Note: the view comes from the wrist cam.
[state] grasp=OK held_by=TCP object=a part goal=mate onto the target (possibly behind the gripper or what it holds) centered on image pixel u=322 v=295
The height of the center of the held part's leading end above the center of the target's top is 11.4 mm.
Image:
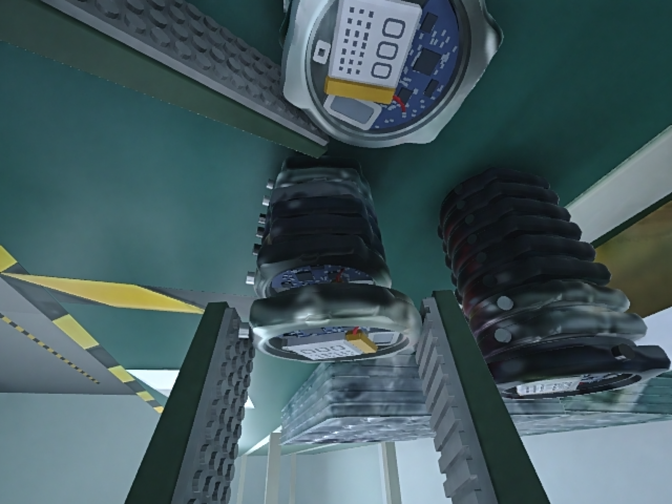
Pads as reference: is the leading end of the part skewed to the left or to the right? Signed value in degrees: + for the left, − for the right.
0

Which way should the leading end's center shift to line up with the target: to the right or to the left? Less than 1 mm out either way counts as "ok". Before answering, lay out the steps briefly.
Leading end at (335, 312), target at (322, 295)
Gap along the axis ≈ 11.4 mm
Pushed straight on, it lands at (334, 276)
Its miss has a component of 11.9 px to the right
Scale that way ≈ 3.18 px/mm
Offset = 11.9 / 3.18 = 3.7 mm
Answer: Left

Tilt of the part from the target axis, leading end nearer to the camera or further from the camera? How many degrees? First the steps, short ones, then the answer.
Leading end at (335, 312)
10 mm back along its center line: (336, 349)
If it were straight, that would be at (336, 348)
The difference has a component of 1.0 px further from the camera
At about 1.19 px/mm, that's 1.0 / 1.19 = 0.8 mm
Its tail end leans asin(0.8 / 10) = 5° that way, so its leading end points nearer to the camera
Answer: 5 deg nearer

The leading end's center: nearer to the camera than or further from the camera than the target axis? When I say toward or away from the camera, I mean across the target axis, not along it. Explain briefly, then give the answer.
Leading end at (335, 312), target at (322, 295)
Gap along the axis ≈ 11.4 mm
Pushed straight on, it lands at (334, 276)
Its miss has a component of 18.9 px nearer to the camera
Scale that way ≈ 1.5 px/mm
Offset = 18.9 / 1.5 = 12.6 mm
Answer: Nearer

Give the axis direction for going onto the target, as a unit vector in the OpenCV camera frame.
[-0.03, -0.83, 0.56]

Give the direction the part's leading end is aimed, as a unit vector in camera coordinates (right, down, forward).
[-0.04, -0.87, 0.50]

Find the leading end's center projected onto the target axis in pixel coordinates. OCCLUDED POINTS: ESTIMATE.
(322, 328)

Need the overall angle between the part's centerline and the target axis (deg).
5
